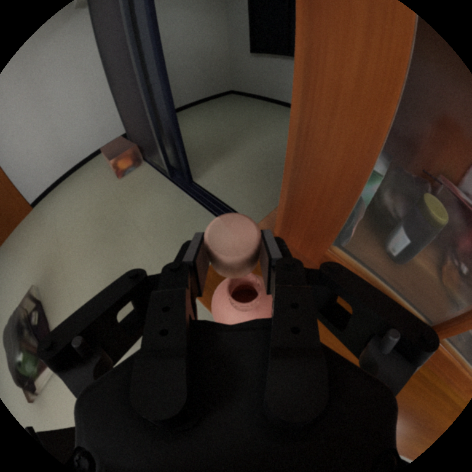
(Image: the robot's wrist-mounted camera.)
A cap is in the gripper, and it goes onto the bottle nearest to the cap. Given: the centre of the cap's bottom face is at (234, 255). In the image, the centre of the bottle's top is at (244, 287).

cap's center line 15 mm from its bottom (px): (233, 244)
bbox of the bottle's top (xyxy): [226, 271, 262, 305]
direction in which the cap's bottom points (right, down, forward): [0.03, 0.51, 0.86]
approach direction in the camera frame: [0.05, 0.56, 0.83]

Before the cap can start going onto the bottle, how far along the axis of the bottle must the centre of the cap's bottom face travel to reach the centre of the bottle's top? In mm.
Hard to tell from this far: roughly 24 to 41 mm. A closer look would settle it.
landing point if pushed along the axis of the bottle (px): (236, 275)
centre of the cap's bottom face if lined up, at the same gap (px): (243, 269)

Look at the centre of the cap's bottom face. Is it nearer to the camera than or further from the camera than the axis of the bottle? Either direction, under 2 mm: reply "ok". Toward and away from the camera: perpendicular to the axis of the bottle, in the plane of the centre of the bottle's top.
further

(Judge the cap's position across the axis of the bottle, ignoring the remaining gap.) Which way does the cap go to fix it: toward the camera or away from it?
Toward the camera, 11 mm.

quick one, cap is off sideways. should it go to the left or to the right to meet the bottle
to the right

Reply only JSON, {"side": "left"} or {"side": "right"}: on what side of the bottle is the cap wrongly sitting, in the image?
{"side": "left"}

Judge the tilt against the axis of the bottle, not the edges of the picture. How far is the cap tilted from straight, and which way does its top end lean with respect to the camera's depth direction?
4 degrees, top end toward the camera

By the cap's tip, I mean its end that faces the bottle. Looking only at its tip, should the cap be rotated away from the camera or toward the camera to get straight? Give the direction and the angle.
Toward the camera, 4°
